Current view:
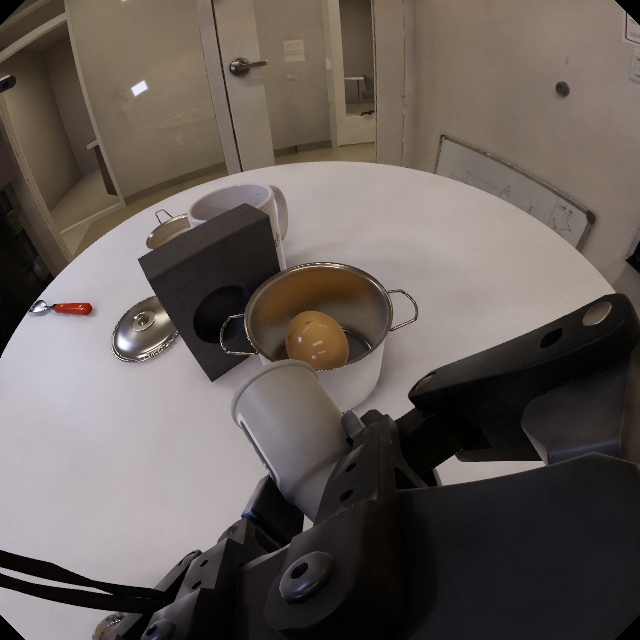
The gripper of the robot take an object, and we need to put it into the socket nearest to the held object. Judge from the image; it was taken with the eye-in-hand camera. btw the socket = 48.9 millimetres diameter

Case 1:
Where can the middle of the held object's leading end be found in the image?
(274, 395)

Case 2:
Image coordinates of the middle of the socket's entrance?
(224, 315)

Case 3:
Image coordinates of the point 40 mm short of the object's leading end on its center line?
(315, 458)

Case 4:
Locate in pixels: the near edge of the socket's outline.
(208, 294)

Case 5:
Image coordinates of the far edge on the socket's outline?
(238, 333)

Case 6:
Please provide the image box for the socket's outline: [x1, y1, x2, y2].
[193, 285, 253, 343]

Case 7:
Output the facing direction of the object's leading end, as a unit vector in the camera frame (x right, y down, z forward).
[-0.52, -0.49, 0.70]

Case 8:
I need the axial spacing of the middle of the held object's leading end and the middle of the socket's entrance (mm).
87 mm

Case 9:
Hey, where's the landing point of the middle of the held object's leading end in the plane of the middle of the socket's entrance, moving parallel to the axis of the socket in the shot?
(201, 306)

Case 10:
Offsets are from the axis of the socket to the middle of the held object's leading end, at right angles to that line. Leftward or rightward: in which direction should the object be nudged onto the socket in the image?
Rightward

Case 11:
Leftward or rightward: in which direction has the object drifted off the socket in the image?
Leftward

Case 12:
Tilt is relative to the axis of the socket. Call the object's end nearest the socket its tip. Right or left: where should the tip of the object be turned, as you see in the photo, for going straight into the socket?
left

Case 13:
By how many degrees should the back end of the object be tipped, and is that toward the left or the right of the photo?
6°, toward the right.

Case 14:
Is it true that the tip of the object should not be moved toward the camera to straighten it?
No

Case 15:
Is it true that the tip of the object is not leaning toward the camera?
Yes

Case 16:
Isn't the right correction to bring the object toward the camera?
No

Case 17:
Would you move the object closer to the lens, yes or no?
No

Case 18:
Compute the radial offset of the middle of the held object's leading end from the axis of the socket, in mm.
22 mm
